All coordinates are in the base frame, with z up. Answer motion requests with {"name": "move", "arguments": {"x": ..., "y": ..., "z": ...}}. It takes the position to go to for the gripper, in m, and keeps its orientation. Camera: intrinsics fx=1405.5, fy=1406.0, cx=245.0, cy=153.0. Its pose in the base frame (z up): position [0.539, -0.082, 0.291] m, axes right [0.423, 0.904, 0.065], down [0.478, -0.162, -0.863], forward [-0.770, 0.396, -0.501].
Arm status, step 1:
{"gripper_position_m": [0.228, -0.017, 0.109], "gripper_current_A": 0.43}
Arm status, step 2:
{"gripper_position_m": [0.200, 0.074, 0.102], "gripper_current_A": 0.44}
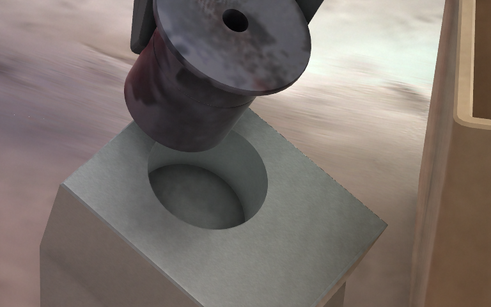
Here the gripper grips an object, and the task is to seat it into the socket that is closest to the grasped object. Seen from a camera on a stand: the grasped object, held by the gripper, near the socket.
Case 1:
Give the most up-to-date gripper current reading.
0.44 A
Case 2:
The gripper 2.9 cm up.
{"name": "move", "arguments": {"x": 0.200, "y": 0.074, "z": 0.131}}
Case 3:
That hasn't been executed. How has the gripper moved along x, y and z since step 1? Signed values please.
[-0.028, 0.091, -0.007]
